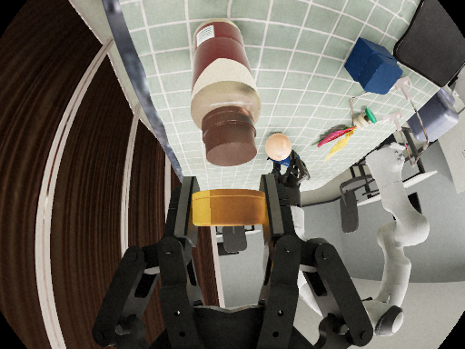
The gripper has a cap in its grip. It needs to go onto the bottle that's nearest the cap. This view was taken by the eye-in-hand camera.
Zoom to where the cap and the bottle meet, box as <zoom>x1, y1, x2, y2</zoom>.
<zoom>120, 100, 290, 270</zoom>
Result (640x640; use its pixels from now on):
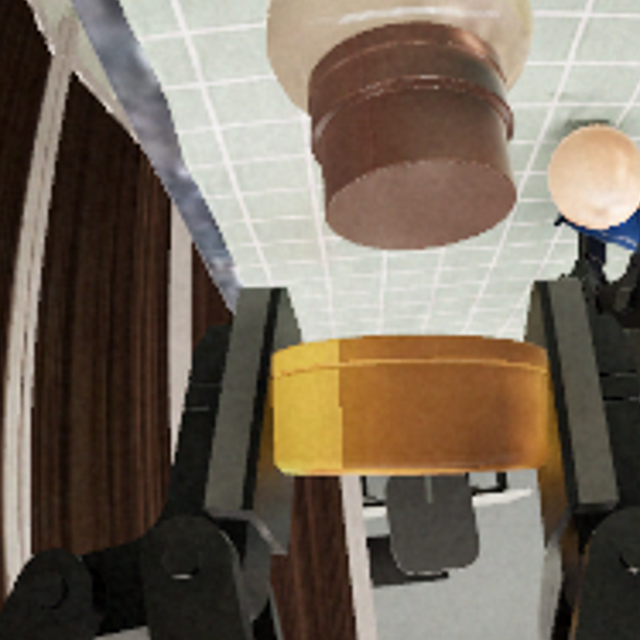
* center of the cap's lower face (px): [409, 359]
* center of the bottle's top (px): [421, 212]
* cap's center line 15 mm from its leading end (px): [411, 462]
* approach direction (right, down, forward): [-0.12, -0.92, 0.36]
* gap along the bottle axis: 29.5 mm
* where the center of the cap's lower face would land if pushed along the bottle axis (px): [389, 183]
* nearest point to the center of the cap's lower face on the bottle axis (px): [443, 374]
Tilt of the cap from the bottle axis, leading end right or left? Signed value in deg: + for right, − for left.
6
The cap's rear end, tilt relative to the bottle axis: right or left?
left
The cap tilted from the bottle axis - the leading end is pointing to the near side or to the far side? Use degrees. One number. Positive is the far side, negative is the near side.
-6
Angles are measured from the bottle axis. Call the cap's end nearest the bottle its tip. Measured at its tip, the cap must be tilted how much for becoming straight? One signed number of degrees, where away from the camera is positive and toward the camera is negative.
+6°
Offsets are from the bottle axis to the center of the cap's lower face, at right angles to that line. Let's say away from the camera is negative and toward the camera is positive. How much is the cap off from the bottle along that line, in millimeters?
+11.8 mm
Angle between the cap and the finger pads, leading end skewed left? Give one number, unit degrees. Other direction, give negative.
0
